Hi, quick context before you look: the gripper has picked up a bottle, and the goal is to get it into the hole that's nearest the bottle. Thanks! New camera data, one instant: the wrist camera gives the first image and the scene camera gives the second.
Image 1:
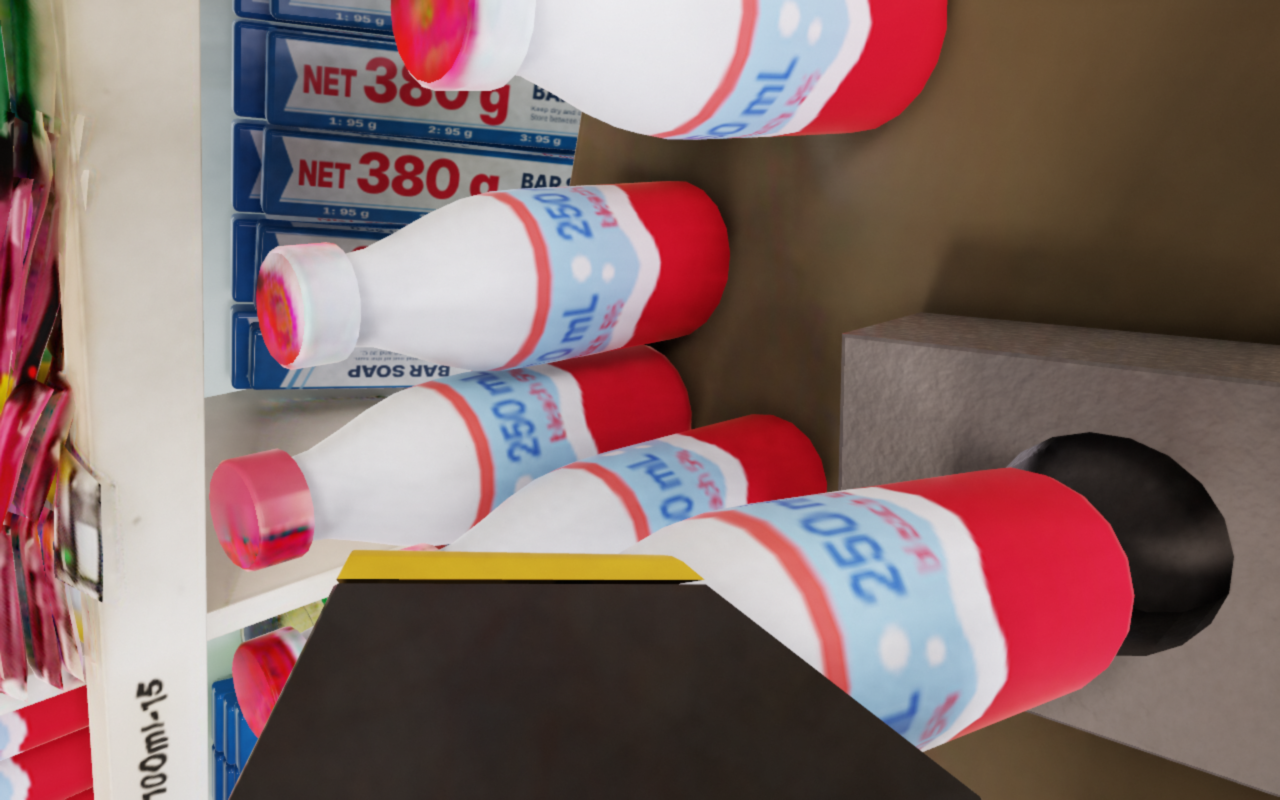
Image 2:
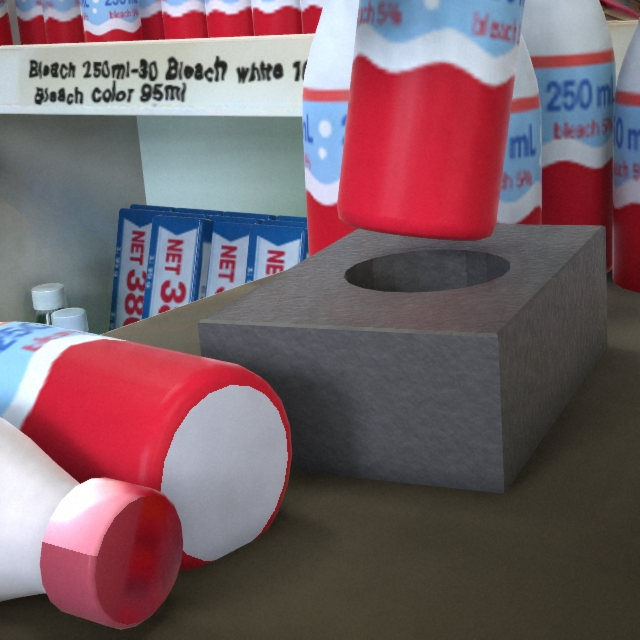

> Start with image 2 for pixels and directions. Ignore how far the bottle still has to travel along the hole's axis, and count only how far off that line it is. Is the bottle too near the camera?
No
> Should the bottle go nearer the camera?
Yes
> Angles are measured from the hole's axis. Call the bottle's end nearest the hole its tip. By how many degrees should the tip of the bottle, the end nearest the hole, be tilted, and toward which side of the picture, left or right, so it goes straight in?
10° to the right
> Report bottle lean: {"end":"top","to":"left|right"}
{"end":"top","to":"right"}
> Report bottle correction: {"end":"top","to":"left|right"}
{"end":"top","to":"left"}
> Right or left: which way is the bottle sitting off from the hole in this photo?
left
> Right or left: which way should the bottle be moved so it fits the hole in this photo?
right
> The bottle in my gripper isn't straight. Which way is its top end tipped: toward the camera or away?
Away from the camera.
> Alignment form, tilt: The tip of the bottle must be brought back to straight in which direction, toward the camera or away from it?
The tip must be brought back 8° away from the camera.
